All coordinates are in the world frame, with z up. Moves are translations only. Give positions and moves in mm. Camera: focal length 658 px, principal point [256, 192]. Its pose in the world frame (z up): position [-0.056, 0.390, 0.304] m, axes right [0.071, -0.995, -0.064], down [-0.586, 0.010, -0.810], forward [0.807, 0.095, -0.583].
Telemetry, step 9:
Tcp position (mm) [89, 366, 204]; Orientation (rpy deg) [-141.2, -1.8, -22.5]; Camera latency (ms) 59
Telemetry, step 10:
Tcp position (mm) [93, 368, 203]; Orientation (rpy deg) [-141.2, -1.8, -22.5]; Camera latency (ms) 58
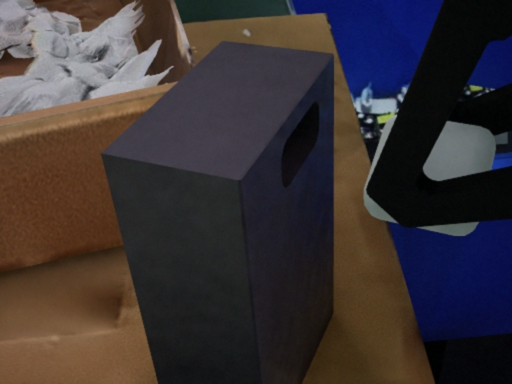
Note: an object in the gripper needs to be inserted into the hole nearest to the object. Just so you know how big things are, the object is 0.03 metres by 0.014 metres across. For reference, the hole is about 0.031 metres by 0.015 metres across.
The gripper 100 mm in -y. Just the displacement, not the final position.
[0, -100, 0]

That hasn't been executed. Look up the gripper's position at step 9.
[89, 366, 204]

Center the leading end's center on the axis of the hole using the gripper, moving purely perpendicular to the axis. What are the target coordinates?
[94, 368, 205]
